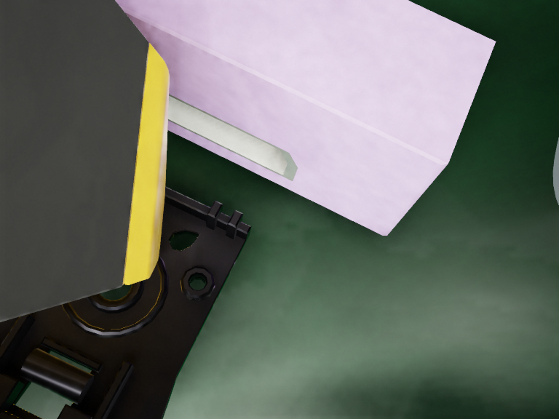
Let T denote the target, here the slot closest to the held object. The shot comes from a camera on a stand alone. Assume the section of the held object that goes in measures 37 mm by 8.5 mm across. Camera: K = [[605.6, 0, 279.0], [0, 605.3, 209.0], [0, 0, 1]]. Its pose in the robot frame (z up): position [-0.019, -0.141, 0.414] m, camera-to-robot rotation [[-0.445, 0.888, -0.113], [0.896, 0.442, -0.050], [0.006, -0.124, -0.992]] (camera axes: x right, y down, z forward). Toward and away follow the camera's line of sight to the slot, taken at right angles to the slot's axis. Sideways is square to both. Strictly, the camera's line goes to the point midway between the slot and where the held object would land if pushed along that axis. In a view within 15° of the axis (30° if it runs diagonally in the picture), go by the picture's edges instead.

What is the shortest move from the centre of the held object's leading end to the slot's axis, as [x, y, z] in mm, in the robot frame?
[2.2, -0.9, -6.5]
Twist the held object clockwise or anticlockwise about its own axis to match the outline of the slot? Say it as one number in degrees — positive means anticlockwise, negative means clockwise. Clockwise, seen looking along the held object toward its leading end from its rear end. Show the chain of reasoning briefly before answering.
Across its leading end, its midline runs from [88, 150] to [252, 226]
Matched to the slot, that would run from [88, 149] to [252, 226]
So it's rolled about 1° anticlockwise
Answer: -1
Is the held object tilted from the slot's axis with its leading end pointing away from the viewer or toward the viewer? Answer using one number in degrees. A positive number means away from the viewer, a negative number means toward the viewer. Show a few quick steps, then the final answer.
Leading end at [169, 187]
30 mm back along its center line: [90, 319]
If it were straight, that would be at [87, 317]
The difference has a component of 0.0 px toward the viewer
At about 0.83 px/mm, that's 0.0 / 0.83 = 0.0 mm
Its rear end leans asin(0.0 / 30) = 0° that way
Answer: 0
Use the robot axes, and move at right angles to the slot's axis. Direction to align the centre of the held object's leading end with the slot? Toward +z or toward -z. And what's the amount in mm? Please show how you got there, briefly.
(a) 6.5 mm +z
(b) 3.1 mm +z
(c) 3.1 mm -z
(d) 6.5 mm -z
Move to the right ≈ 0.7 mm, along [0.08, 0.97, -0.23]
Move away from the viewer ≈ 6.9 mm, along [0.31, -0.24, -0.92]
z: 0.7 × -0.23 + 6.9 × -0.92 = -6.5 mm
Answer: d
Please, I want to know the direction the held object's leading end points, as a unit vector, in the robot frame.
[-0.95, -0.02, -0.32]
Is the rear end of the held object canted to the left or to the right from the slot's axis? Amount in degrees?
Right, 1°
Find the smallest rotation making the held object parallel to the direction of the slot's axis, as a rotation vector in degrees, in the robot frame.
[0, 0, -1]
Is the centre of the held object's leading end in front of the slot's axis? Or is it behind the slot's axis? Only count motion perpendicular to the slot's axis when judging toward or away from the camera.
In front
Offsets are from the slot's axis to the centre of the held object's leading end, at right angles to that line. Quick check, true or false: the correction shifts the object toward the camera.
False
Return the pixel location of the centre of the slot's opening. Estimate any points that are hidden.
[211, 128]
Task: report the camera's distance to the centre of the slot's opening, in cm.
14.0 cm
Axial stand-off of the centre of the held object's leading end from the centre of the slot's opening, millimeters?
20.5 mm
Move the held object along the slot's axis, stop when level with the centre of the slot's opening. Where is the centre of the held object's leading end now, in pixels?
[216, 113]
